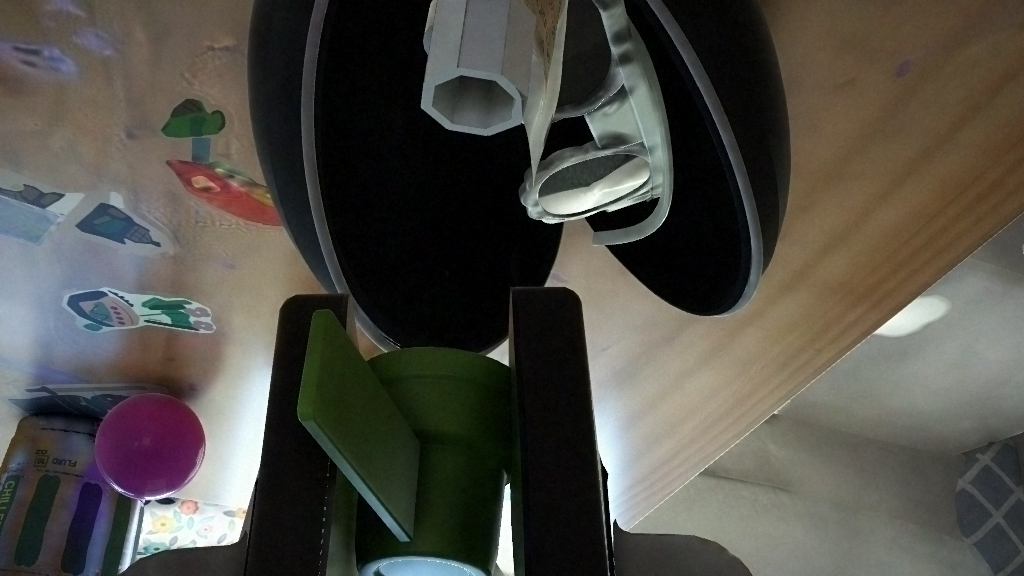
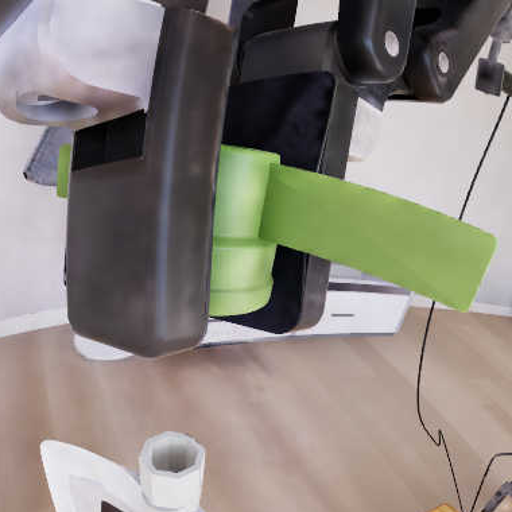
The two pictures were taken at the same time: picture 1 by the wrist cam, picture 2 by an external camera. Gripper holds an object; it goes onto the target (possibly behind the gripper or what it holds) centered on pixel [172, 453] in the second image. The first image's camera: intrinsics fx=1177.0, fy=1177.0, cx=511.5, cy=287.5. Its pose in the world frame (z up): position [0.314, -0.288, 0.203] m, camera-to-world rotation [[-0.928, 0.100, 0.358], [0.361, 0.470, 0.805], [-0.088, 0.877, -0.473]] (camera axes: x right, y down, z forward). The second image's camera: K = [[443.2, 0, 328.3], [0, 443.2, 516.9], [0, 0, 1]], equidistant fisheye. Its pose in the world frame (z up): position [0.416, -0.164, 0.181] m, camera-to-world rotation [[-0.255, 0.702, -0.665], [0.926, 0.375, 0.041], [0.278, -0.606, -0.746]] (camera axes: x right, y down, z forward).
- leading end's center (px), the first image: (440, 386)
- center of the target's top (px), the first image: (473, 103)
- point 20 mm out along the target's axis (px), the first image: (454, 256)
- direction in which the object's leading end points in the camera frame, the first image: [0.05, -0.85, 0.53]
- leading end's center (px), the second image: (202, 291)
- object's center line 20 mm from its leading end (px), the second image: (226, 145)
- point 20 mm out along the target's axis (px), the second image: (178, 362)
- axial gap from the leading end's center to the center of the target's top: 33.4 mm
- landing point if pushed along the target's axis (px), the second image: (184, 464)
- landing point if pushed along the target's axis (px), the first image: (474, 121)
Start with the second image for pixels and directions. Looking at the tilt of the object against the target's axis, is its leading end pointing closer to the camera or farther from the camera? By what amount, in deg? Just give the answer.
closer, 4.1°
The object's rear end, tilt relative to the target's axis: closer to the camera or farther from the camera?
farther
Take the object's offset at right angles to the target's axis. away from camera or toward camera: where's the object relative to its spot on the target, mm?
toward camera, 2.6 mm
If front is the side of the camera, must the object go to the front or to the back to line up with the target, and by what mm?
To the back, 2.6 mm.
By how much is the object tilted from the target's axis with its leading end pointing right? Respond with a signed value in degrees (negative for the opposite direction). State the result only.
1.1
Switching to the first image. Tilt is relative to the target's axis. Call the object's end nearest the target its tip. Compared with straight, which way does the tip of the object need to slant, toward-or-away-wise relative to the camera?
Toward the camera
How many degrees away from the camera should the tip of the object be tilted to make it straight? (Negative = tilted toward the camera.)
-4.0°
